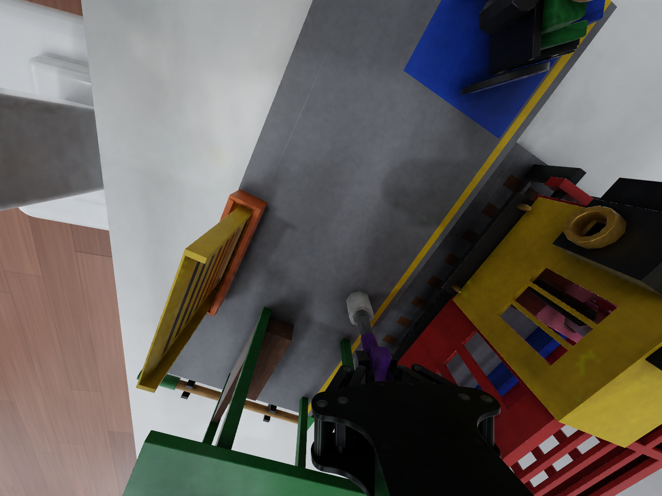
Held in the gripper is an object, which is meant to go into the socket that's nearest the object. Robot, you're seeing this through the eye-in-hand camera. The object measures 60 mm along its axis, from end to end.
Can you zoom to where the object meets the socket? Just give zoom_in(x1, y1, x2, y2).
zoom_in(310, 260, 410, 360)
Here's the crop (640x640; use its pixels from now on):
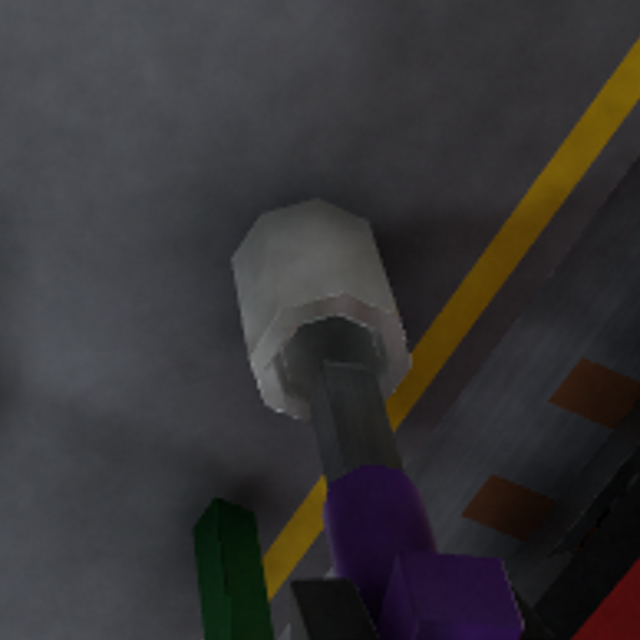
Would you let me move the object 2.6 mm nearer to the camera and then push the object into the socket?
Yes. It's already straight, so go ahead.
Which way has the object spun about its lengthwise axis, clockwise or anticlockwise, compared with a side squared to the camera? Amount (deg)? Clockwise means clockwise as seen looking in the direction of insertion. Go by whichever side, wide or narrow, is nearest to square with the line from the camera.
clockwise, 23 degrees
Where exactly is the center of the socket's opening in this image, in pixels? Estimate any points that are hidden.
[331, 362]
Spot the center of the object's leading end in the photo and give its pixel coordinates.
[338, 377]
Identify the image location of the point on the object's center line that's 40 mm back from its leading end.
[395, 599]
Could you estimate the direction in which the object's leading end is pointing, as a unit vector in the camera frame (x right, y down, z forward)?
[-0.05, -0.39, 0.92]
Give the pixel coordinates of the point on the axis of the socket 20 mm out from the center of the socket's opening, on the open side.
[356, 460]
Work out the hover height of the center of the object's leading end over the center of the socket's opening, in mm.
0.5 mm
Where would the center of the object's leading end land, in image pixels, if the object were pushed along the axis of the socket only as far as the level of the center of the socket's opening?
[338, 375]
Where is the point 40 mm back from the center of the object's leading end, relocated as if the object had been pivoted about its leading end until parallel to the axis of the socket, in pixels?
[394, 597]
